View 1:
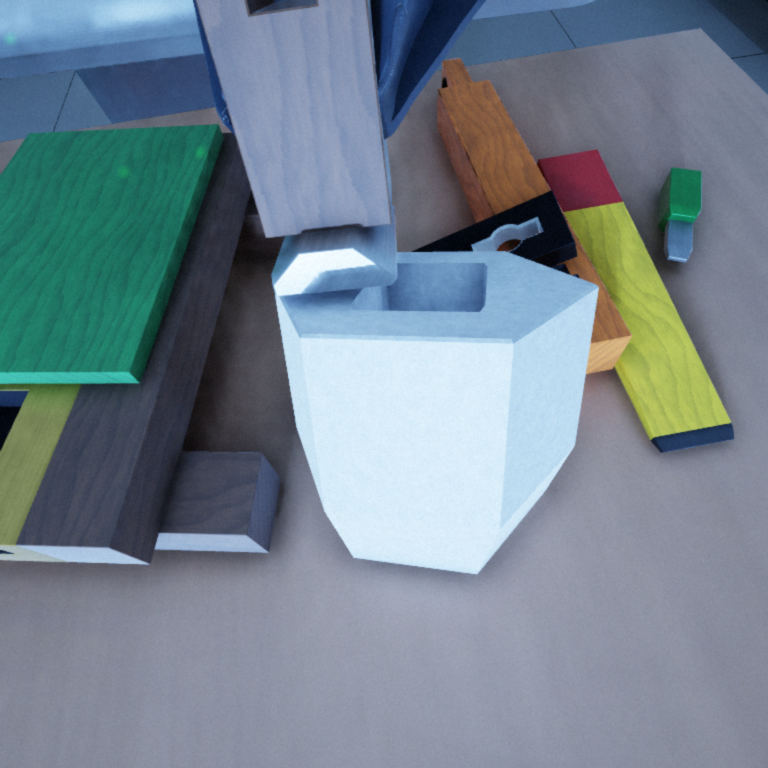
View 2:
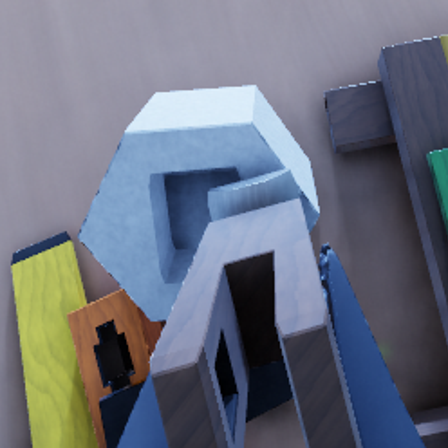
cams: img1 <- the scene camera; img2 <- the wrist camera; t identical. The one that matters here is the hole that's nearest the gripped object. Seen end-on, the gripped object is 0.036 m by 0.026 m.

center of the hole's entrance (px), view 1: (425, 283)
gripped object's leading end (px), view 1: (341, 254)
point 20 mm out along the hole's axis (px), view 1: (423, 189)
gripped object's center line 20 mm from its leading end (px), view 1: (324, 165)
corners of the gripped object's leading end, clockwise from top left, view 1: (297, 227), (395, 216), (397, 288), (273, 301)
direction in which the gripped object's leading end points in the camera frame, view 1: [0.12, 0.74, 0.66]
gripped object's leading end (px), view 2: (264, 237)
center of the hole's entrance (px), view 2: (199, 226)
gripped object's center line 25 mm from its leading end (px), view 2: (263, 269)
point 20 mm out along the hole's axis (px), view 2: (189, 266)
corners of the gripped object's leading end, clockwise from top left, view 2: (206, 189), (292, 166), (321, 284), (236, 308)
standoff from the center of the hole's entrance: 6.5 mm
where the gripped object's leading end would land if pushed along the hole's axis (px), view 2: (264, 225)
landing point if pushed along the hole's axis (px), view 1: (343, 281)
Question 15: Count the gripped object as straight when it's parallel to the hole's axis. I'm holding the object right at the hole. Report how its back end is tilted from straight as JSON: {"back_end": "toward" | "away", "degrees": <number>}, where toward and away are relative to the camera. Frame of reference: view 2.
{"back_end": "toward", "degrees": 14.3}
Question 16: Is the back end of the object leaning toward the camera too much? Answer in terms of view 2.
Yes
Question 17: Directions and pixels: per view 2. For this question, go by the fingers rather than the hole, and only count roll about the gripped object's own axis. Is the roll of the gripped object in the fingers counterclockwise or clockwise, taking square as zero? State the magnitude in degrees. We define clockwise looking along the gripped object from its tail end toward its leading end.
counterclockwise, 12.9°
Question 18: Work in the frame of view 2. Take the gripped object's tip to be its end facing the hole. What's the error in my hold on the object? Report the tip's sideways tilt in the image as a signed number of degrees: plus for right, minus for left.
2.1°
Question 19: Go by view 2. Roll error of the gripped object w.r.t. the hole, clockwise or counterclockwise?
counterclockwise
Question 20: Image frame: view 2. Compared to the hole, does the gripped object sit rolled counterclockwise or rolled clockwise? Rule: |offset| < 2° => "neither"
counterclockwise
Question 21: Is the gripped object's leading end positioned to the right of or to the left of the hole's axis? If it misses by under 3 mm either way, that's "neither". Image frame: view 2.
right
